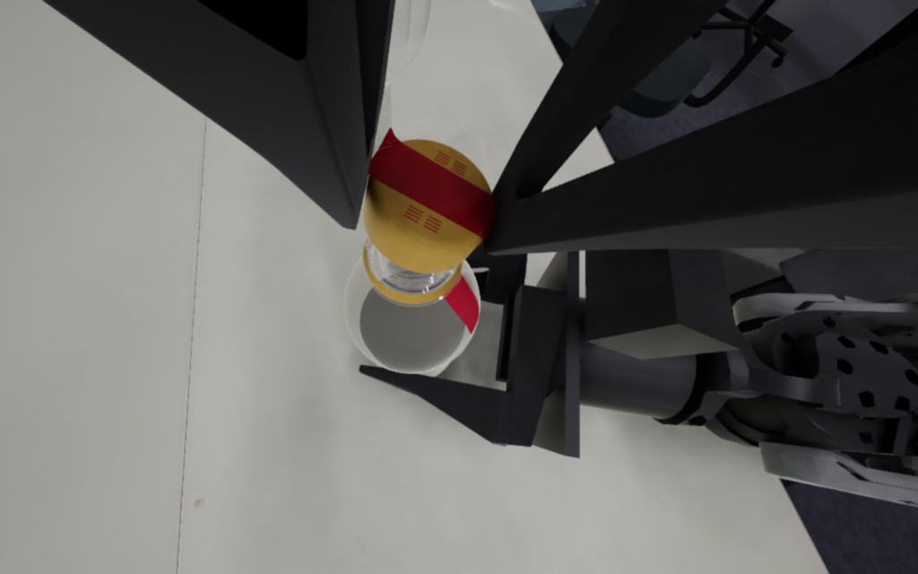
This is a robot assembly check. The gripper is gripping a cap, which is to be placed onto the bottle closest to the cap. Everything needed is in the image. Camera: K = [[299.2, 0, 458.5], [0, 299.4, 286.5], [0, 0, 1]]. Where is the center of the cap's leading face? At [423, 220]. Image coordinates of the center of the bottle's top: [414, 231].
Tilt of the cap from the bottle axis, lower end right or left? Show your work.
Lower end at [423, 220]
10 mm back along its center line: [434, 197]
If it were straight, that would be at [424, 194]
The difference has a component of 9.6 px right
At about 4.42 px/mm, that's 9.6 / 4.42 = 2.2 mm
Its upper end leans asin(2.2 / 10) = 13° that way, so its lower end points left
Answer: left
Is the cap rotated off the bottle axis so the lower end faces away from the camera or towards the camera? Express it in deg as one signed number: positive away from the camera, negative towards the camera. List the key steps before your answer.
Lower end at [423, 220]
10 mm back along its center line: [434, 197]
If it were straight, that would be at [424, 194]
The difference has a component of 1.5 px towards the camera
At about 3.55 px/mm, that's 1.5 / 3.55 = 0.4 mm
Its upper end leans asin(0.4 / 10) = 2° that way, so its lower end points away from the camera
Answer: 2
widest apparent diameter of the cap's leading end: 118 px
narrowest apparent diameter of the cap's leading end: 96 px
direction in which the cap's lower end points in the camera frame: [-0.36, 0.32, 0.88]
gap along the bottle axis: 5.5 mm
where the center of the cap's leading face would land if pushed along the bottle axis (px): [422, 231]
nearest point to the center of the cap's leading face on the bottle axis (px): [414, 219]
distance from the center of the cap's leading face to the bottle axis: 2.2 mm
